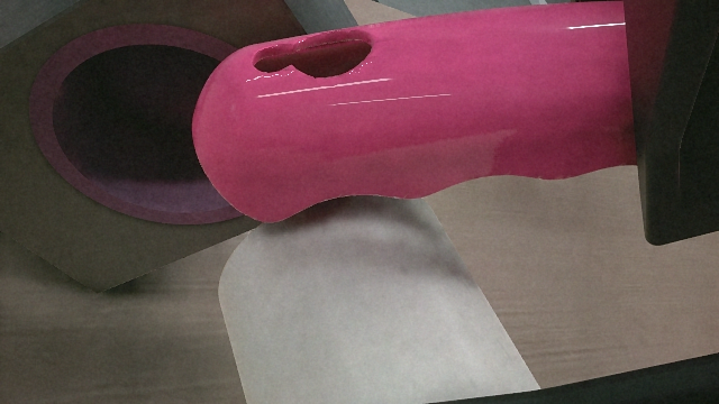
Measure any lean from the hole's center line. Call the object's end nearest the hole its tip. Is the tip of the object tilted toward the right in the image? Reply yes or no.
no
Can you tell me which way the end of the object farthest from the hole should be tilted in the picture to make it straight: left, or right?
Left
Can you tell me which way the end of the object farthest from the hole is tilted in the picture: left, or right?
Right
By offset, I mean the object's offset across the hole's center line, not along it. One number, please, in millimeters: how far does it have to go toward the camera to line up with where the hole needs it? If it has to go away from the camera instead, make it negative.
+2 mm
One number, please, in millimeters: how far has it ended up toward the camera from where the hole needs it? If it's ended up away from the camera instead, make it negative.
-2 mm
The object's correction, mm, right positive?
-33 mm
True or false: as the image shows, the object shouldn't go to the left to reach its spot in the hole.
False
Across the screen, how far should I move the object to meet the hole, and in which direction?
33 mm to the left
